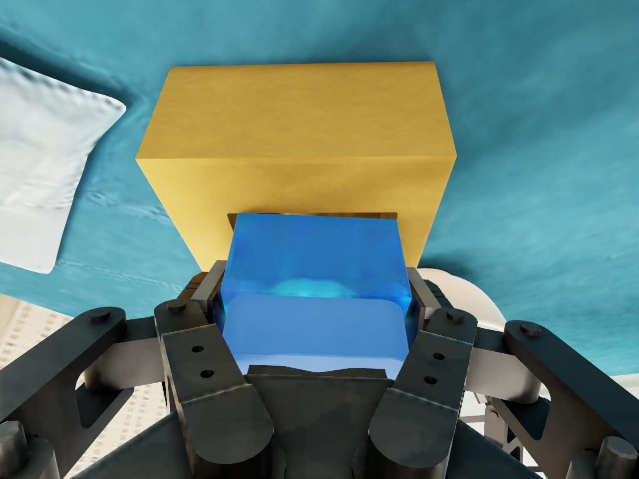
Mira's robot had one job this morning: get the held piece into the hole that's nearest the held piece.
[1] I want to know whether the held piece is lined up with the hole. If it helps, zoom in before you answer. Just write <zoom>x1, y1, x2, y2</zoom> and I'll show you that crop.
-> <zoom>170, 109, 540, 479</zoom>
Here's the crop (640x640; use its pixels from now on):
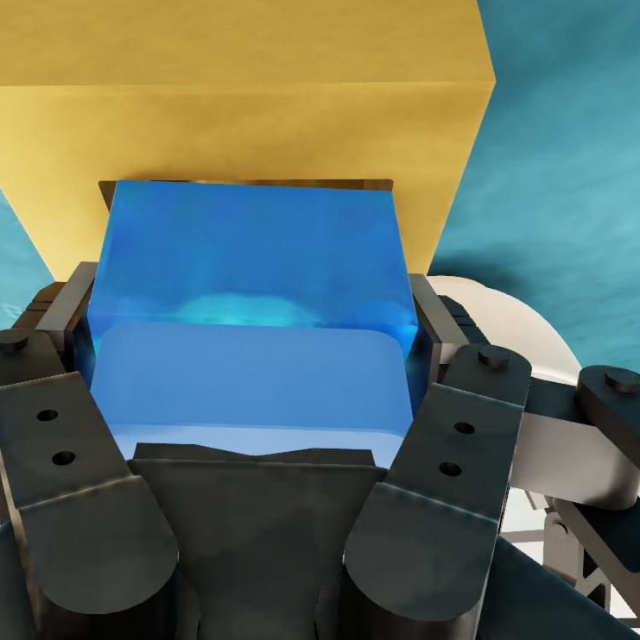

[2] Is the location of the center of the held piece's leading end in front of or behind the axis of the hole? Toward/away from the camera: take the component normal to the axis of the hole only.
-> In front

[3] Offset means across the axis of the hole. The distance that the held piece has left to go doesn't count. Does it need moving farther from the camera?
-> Yes.

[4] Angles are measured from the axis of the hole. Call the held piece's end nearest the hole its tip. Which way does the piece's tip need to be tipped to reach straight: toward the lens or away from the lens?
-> Toward the lens, by 11.0°.

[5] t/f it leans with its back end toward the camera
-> true

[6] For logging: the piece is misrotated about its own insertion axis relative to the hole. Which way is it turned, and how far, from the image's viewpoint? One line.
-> clockwise 4.6 degrees

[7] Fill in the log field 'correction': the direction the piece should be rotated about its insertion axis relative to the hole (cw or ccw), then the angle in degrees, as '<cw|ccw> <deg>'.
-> ccw 4.6
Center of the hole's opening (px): [251, 256]
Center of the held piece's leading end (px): [250, 275]
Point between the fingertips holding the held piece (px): [250, 308]
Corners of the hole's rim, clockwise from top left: [96, 180], [395, 178], [365, 312], [147, 311]
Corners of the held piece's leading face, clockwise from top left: [115, 179], [394, 191], [352, 348], [138, 340]
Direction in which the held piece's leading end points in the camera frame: [0.01, -0.72, 0.70]
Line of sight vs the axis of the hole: 59.4°
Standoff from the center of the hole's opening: 6.4 mm
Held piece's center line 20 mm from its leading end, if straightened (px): [248, 348]
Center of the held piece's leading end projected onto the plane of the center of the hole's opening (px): [251, 254]
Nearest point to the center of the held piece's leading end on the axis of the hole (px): [250, 277]
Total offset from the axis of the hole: 1.0 mm
